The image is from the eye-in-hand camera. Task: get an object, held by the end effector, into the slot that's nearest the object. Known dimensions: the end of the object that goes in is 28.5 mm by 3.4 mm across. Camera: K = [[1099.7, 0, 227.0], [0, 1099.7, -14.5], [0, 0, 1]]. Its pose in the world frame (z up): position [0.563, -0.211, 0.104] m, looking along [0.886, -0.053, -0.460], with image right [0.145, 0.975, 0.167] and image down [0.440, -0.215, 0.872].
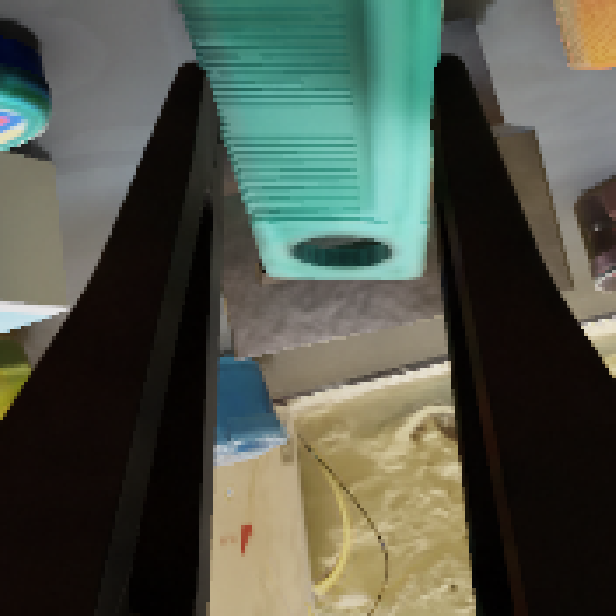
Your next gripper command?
Swing the object's tail end 4° to the right and 26° toward the bottom of the picture, pivoting on its leading end. Roll it 12° anticlockwise, as seen from its tail end. Shift the object 3 mm to the left. Then push it straight in.
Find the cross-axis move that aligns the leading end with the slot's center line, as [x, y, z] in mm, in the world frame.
[0.0, -2.7, -0.1]
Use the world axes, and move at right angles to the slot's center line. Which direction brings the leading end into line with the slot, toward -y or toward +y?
-y
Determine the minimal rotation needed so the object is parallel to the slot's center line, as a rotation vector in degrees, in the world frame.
[1, 26, 1]
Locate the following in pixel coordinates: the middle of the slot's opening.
[329, 259]
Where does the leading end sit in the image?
[345, 270]
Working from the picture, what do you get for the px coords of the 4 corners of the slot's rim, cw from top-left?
[253, 263], [400, 232], [406, 255], [258, 286]
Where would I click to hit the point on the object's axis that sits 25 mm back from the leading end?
[338, 224]
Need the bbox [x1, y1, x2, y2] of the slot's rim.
[253, 232, 406, 286]
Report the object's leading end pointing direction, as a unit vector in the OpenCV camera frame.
[0.14, 0.52, 0.84]
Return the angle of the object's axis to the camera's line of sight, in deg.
17
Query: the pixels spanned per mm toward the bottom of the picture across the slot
5.2
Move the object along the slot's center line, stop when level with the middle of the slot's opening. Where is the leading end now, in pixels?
[342, 256]
